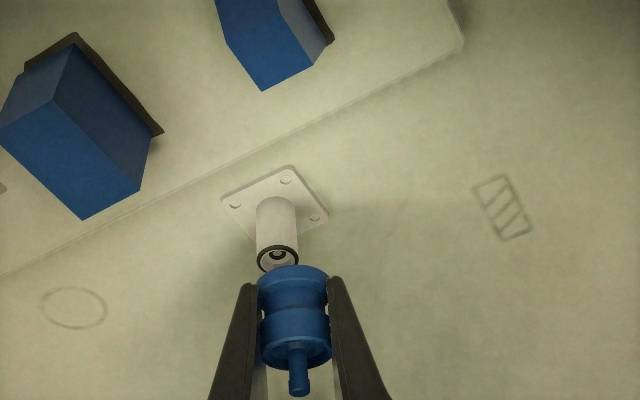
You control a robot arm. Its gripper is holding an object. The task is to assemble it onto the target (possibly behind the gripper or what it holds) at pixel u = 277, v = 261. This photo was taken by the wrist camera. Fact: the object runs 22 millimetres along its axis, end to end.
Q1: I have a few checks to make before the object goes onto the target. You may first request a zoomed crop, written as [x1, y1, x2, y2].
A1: [180, 140, 420, 380]
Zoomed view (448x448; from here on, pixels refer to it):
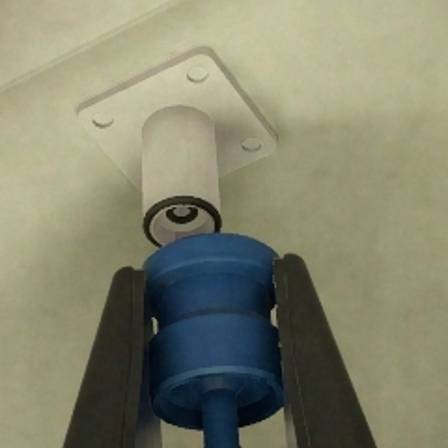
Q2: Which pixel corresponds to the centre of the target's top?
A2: (182, 227)
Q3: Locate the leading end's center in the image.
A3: (210, 268)
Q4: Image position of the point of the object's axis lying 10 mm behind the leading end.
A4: (216, 355)
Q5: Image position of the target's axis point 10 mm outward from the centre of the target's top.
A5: (185, 299)
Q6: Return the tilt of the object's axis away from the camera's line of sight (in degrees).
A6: 58°
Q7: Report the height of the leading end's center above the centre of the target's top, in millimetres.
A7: 6.4 mm
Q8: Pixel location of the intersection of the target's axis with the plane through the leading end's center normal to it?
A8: (184, 272)
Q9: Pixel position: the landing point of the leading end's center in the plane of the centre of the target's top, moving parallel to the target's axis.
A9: (208, 223)
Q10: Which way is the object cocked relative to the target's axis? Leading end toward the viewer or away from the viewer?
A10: toward
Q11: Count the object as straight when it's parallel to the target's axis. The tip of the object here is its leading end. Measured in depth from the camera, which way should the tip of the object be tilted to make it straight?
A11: Away from the camera
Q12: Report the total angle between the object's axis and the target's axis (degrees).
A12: 11°
